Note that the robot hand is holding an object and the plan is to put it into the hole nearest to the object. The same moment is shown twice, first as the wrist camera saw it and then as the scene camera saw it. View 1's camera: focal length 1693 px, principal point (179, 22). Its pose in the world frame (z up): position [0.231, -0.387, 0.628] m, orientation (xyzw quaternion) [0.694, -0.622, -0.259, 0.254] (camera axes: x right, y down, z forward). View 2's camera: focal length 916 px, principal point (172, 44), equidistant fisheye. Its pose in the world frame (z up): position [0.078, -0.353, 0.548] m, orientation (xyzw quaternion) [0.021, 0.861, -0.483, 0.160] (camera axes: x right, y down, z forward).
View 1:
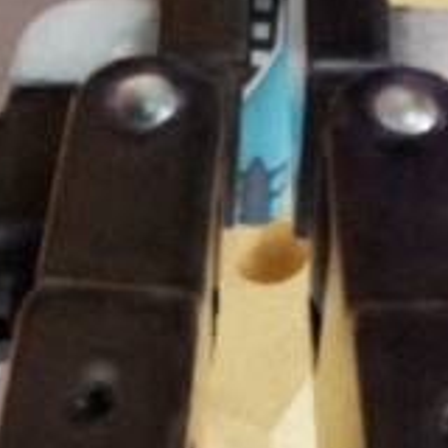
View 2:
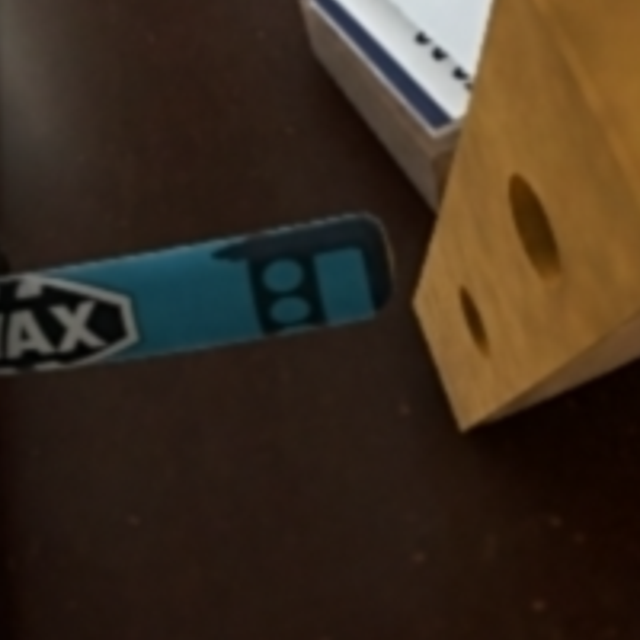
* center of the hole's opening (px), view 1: (270, 252)
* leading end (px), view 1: (251, 209)
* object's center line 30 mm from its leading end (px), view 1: (262, 23)
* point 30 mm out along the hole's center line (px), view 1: (232, 79)
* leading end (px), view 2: (392, 257)
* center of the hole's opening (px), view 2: (533, 230)
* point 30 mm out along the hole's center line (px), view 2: (188, 355)
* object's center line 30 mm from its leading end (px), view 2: (32, 319)
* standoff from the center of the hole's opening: 12.2 mm
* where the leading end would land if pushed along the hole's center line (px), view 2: (533, 202)
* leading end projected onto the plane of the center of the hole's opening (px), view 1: (266, 275)

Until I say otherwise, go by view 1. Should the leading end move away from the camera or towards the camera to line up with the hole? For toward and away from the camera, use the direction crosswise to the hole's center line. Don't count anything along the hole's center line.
away

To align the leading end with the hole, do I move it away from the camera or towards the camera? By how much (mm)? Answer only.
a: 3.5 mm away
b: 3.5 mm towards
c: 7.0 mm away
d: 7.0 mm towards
a

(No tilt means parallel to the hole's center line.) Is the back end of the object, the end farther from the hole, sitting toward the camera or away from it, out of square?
Toward the camera

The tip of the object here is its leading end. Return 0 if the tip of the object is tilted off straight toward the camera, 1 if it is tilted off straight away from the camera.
1

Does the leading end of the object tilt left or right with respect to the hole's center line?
left

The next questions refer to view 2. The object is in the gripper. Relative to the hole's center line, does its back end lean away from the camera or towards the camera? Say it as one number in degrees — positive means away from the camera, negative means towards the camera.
6

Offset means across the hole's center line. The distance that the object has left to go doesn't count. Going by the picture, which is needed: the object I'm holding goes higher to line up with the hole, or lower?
lower

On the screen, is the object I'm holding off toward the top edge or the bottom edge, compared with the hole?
top
